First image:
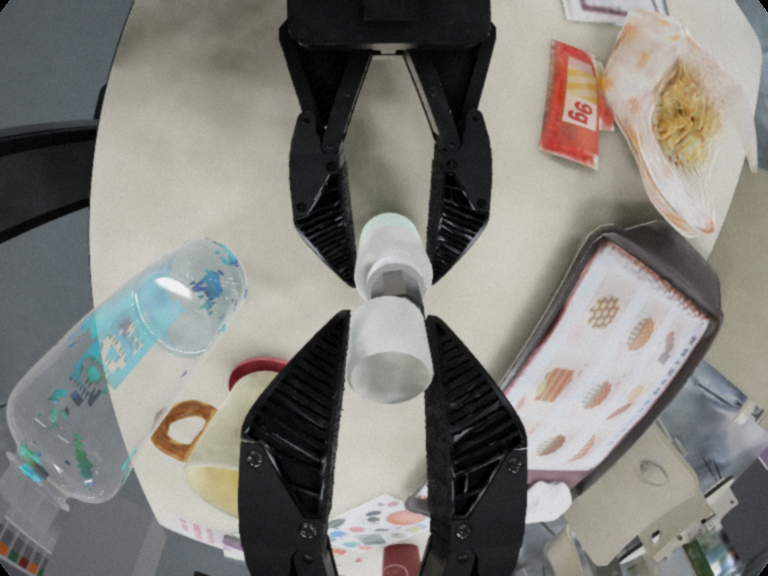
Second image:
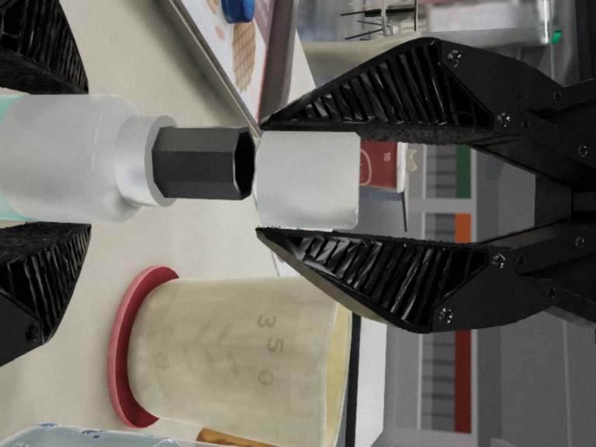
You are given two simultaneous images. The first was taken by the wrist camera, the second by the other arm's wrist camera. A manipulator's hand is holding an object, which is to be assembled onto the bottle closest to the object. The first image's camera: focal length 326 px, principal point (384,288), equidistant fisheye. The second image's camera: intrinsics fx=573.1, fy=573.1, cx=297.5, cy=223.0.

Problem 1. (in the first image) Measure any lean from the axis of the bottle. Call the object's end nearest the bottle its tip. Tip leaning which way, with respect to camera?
Toward the camera.
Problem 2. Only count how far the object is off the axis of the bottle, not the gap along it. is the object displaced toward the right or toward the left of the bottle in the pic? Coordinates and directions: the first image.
toward the left
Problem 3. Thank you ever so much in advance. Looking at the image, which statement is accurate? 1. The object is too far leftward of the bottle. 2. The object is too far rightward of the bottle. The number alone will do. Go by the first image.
1
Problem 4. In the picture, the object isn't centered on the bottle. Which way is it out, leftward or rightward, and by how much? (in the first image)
Leftward, 4.4 mm
